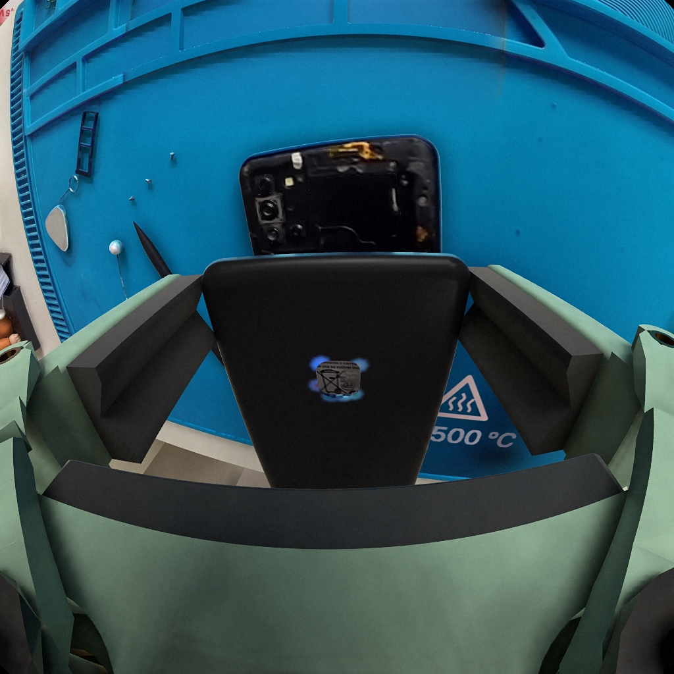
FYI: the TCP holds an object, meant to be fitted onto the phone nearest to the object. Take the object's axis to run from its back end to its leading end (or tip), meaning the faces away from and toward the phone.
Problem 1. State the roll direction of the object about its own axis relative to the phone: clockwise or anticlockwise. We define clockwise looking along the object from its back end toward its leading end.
Clockwise
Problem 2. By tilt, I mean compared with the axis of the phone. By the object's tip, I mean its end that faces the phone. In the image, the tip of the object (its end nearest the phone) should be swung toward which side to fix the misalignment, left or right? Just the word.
right
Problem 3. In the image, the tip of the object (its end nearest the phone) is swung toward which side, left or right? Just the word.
left
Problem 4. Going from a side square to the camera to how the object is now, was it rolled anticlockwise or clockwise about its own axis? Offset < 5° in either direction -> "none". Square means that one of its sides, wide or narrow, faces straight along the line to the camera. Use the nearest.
none
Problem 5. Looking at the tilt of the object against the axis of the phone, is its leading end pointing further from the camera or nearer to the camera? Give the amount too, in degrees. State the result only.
1° nearer
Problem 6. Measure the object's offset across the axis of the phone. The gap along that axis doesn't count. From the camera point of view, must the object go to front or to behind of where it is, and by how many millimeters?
To front, 26.7 mm
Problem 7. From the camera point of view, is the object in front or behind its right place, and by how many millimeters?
Behind, 26.7 mm
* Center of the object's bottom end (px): [341, 443]
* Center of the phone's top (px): [349, 341]
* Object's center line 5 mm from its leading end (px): [341, 453]
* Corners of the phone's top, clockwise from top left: [237, 161], [431, 137], [422, 460], [304, 449]
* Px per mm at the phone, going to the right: 2.3
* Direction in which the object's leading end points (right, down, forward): [0.01, -0.60, 0.80]
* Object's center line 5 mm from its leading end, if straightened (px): [338, 453]
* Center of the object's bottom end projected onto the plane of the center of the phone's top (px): [355, 391]
